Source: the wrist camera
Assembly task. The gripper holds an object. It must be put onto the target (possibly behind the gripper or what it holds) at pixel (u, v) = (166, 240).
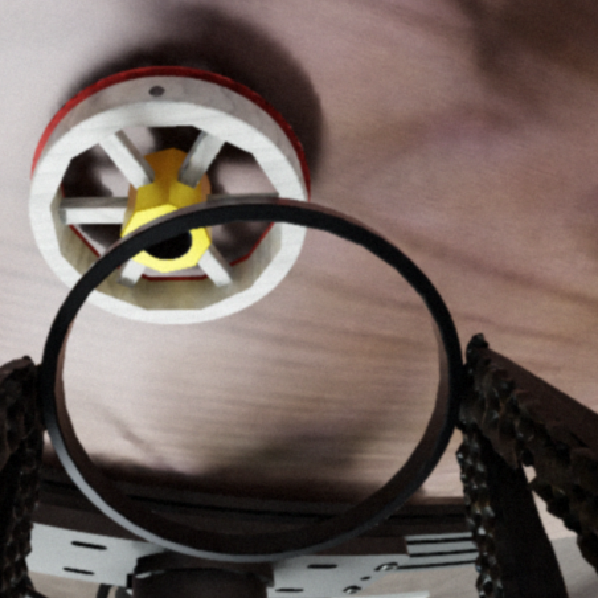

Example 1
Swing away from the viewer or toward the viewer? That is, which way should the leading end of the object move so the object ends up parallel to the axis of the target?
Toward
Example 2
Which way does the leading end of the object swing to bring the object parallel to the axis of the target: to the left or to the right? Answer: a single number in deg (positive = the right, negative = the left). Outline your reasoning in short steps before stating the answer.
Leading end at (252, 398)
10 mm back along its center line: (254, 430)
If it were straight, that would be at (256, 447)
The difference has a component of 3.1 px to the left
At about 6.24 px/mm, that's 3.1 / 6.24 = 0.5 mm
Its rear end leans asin(0.5 / 10) = 3° that way, so its leading end points to the right
Answer: -3
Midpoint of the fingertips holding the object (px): (253, 388)
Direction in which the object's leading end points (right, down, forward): [0.00, -0.15, 0.99]
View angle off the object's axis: 31°
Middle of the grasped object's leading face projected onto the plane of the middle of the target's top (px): (240, 246)
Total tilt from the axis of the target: 23°
